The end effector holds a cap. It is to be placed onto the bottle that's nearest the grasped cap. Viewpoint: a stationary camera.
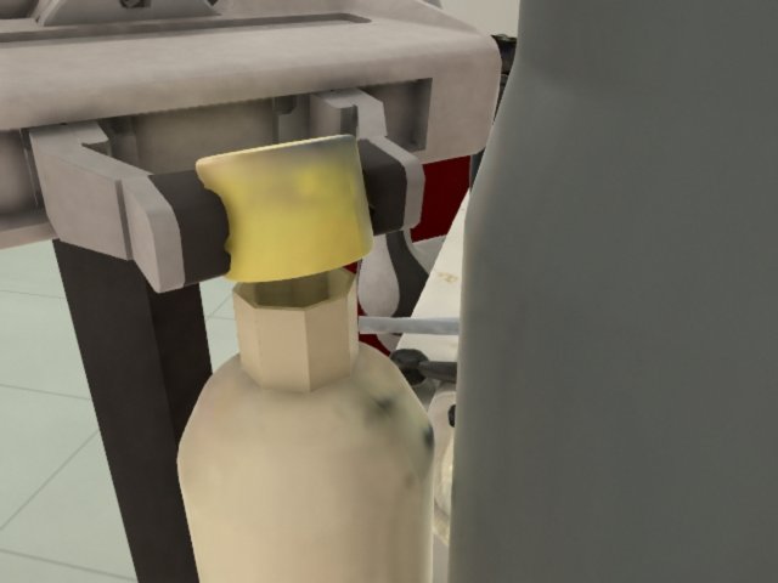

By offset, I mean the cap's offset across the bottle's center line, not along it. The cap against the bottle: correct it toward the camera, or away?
away
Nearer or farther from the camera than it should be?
nearer
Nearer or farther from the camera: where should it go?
farther
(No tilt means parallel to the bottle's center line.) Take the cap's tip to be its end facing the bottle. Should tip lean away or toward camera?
away
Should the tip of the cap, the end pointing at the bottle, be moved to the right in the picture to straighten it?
No
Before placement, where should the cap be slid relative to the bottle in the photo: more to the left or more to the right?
It should be slid more to the left.
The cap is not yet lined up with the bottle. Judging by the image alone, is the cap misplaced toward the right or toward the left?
Toward the right
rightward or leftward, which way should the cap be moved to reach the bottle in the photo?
leftward
